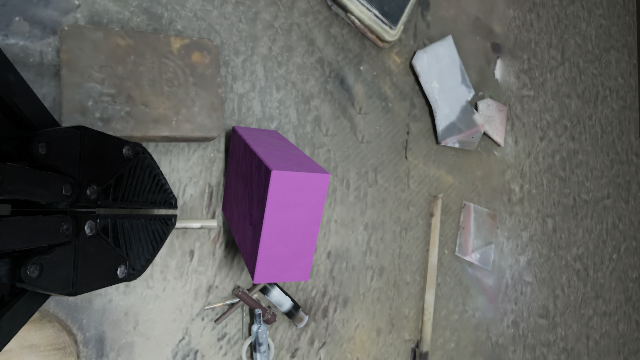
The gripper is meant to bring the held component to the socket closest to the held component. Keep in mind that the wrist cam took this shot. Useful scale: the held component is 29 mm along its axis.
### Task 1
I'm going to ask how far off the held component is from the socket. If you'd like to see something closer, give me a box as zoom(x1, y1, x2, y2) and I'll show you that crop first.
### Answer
zoom(150, 160, 280, 290)
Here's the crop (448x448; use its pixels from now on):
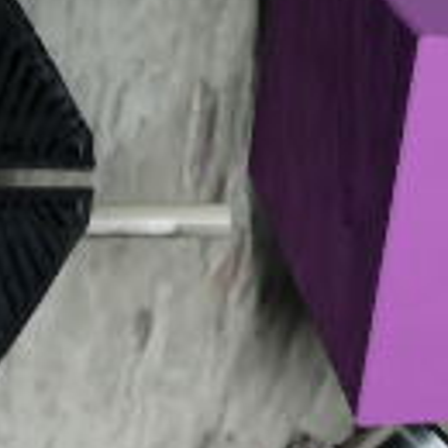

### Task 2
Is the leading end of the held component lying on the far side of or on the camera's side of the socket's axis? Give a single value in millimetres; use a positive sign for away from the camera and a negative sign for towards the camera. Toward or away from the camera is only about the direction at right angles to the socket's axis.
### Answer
-0.1

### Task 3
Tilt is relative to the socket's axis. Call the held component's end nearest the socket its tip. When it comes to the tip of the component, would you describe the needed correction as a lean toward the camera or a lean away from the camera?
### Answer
Away

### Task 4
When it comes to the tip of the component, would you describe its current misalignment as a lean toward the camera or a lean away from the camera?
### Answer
Toward

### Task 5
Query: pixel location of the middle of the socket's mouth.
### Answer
x=347, y=205

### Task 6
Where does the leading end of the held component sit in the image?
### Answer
x=230, y=220

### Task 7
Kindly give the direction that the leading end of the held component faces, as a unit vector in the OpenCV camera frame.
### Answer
[0.97, 0.02, 0.24]

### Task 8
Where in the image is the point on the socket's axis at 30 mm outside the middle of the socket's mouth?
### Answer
x=130, y=202

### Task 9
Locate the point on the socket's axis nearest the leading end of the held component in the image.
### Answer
x=230, y=203

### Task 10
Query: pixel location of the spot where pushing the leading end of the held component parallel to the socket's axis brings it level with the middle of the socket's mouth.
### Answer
x=347, y=221
